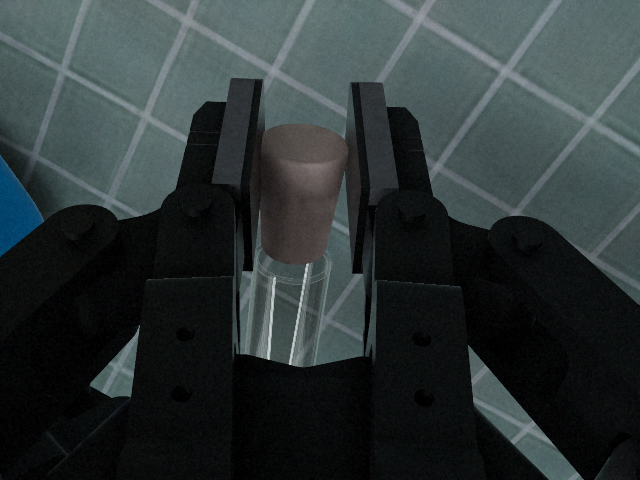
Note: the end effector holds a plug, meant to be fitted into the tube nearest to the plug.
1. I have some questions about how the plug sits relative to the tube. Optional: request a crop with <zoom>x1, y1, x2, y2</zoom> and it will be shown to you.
<zoom>190, 90, 410, 310</zoom>
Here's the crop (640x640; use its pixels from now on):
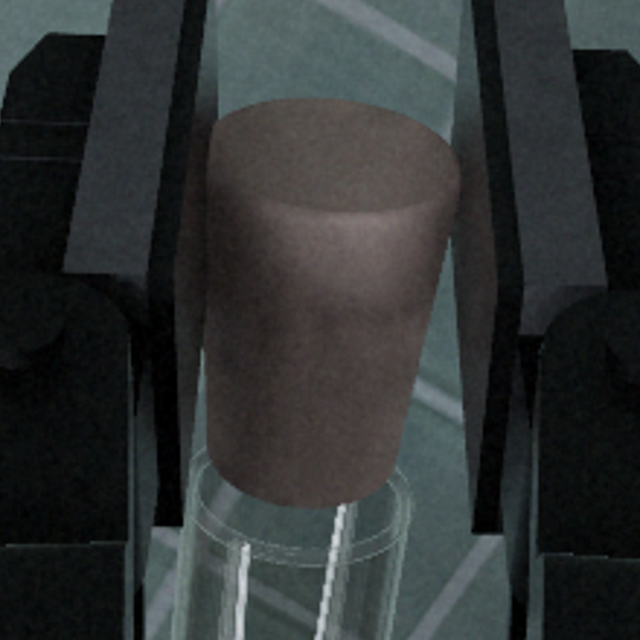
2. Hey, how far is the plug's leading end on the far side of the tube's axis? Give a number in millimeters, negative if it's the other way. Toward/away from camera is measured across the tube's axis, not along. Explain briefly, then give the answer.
Leading end at (300, 455), tube at (299, 487)
Gap along the axis ≈ 4.3 mm
Pushed straight in, it lands at (295, 498)
Its miss has a component of 11.5 px closer to the camera
Scale that way ≈ 6.66 px/mm
Offset = 11.5 / 6.66 = 1.7 mm
Answer: -1.7
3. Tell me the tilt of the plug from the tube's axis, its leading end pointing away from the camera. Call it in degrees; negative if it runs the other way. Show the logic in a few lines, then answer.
Leading end at (300, 455)
20 mm back along its center line: (323, 241)
If it were straight, that would be at (328, 235)
The difference has a component of 5.7 px closer to the camera
At about 5.86 px/mm, that's 5.7 / 5.86 = 1.0 mm
Its back end leans asin(1.0 / 20) = 3° that way, so its leading end points farther from the camera
Answer: 3
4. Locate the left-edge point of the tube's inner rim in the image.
(198, 475)
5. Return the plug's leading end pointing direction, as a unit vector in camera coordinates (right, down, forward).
[-0.11, 0.82, 0.57]
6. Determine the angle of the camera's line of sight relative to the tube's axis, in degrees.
57
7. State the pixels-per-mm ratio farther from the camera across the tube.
6.6
